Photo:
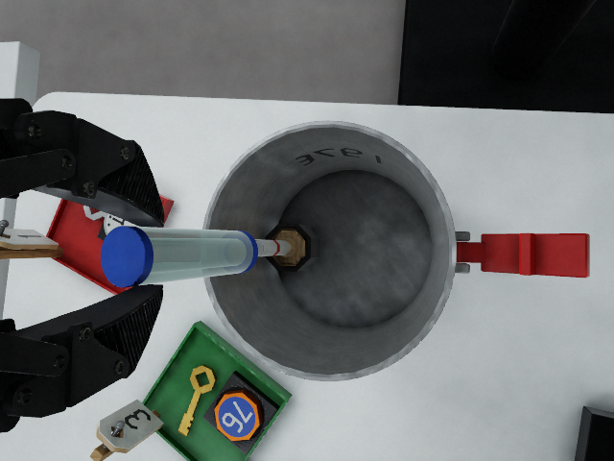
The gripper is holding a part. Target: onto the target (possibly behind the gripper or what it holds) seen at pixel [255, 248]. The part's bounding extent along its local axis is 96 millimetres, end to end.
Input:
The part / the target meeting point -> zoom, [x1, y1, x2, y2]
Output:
[180, 190, 290, 300]
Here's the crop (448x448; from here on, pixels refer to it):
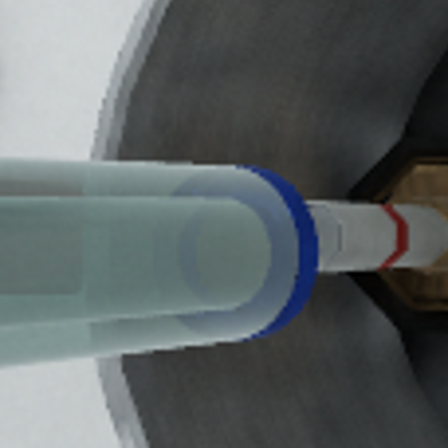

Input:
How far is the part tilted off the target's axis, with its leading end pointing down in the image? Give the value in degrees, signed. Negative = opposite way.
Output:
0

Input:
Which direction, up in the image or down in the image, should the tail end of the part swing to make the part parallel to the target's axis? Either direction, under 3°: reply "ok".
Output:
ok
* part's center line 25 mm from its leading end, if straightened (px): (180, 254)
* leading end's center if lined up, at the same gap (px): (279, 237)

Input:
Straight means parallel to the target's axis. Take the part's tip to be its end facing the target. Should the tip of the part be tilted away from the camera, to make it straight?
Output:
Yes

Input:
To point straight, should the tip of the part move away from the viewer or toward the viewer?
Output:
away

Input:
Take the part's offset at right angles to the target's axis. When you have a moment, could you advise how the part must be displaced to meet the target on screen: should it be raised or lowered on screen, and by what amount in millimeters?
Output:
Raised, 2.3 mm

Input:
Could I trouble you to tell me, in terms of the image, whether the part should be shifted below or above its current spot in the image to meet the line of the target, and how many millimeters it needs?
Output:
Above, 2.3 mm
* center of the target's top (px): (309, 236)
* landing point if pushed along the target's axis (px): (277, 251)
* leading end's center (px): (245, 252)

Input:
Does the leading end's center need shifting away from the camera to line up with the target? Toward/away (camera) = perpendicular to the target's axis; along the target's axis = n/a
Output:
no

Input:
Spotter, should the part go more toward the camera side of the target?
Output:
Yes
